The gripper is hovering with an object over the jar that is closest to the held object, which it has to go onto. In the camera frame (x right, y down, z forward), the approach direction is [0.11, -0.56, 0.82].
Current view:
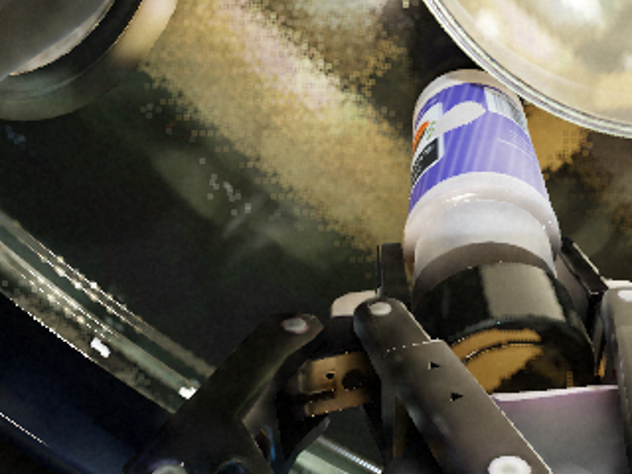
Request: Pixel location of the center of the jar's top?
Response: (485, 300)
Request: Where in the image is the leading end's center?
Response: (492, 331)
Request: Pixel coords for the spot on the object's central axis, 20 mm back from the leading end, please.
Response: (506, 388)
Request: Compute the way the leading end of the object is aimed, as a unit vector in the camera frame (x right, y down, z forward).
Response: [0.00, -0.47, 0.88]
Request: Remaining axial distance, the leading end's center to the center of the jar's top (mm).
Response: 5.2 mm
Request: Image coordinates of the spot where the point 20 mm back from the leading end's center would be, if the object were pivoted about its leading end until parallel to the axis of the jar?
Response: (496, 394)
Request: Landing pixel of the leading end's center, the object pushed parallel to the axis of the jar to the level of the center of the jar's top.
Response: (491, 317)
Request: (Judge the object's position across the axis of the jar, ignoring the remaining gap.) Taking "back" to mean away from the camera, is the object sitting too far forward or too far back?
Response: too far back
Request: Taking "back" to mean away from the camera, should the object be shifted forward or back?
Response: forward
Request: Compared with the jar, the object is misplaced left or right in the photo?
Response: Right
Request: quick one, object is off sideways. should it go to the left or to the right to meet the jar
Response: to the left
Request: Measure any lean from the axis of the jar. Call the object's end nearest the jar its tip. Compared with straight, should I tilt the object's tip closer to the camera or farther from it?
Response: Closer to the camera.
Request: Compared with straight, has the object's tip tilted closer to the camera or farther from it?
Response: Farther from the camera.
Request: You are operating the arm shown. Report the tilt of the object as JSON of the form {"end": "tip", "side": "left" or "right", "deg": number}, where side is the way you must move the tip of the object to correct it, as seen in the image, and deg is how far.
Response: {"end": "tip", "side": "right", "deg": 7.2}
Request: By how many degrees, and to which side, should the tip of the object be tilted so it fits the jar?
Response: 7.2° to the right
